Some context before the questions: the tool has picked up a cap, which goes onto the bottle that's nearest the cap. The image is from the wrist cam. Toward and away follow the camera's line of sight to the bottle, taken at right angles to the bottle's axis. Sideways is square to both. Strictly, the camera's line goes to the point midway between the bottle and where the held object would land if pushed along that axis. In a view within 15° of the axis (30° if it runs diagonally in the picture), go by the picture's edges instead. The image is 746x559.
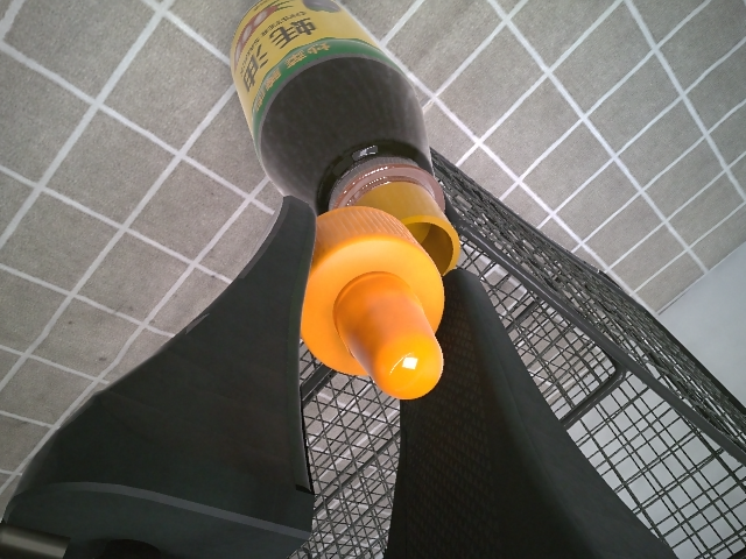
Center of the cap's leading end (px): (352, 275)
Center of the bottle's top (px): (411, 260)
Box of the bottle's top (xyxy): [361, 215, 460, 300]
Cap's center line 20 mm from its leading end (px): (374, 310)
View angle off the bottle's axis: 42°
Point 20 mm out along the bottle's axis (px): (442, 314)
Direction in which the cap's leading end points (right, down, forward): [-0.25, -0.34, 0.91]
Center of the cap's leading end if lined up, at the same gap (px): (419, 274)
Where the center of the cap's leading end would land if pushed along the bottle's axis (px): (346, 260)
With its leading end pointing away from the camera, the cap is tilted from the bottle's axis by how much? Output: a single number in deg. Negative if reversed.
18
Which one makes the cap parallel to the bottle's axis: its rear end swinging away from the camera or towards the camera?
Away
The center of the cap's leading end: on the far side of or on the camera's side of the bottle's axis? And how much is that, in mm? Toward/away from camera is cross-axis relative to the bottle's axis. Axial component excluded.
9.0 mm to the camera's side
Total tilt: 18°
